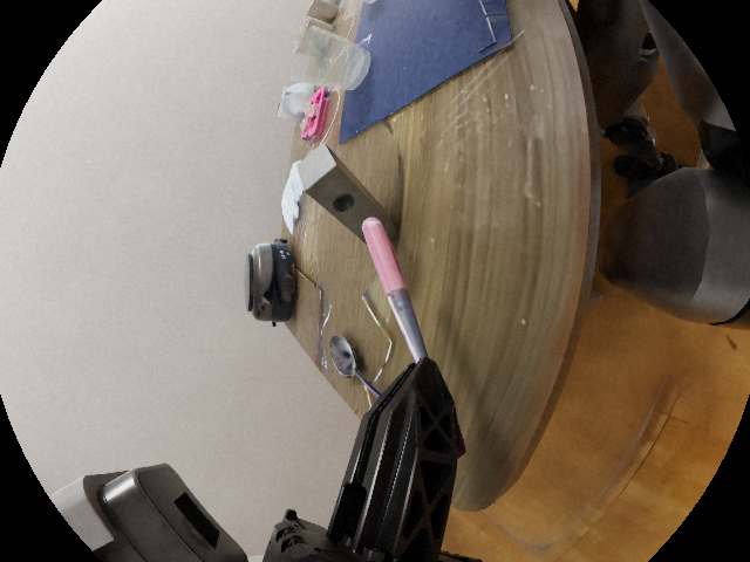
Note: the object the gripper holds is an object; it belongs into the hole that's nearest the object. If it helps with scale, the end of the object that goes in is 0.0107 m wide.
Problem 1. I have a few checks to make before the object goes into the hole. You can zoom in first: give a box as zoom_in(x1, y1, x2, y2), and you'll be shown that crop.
zoom_in(280, 140, 430, 290)
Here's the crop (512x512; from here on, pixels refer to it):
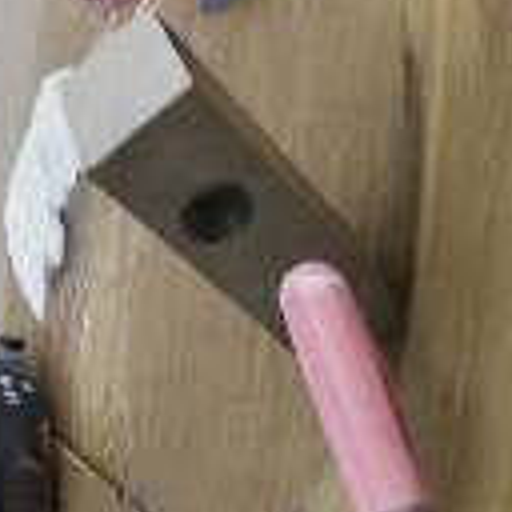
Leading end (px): [305, 272]
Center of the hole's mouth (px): [217, 213]
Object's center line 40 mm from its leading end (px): [390, 499]
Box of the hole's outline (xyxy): [180, 181, 253, 243]
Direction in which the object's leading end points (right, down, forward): [-0.29, -0.85, 0.43]
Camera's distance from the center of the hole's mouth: 17.2 cm
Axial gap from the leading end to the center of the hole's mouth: 33.3 mm
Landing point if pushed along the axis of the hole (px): [242, 160]
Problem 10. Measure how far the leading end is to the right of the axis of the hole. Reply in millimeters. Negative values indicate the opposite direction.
8.4
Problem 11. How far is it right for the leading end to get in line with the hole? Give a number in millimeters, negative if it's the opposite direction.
-8.4
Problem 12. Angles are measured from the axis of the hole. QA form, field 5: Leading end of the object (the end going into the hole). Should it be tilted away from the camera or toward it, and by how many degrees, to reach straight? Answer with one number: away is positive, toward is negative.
8°
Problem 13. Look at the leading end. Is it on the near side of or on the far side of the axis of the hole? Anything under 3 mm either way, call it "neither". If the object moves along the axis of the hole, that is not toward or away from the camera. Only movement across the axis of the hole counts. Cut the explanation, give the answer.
Near side
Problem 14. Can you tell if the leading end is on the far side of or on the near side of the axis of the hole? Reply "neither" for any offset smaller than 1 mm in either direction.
Near side
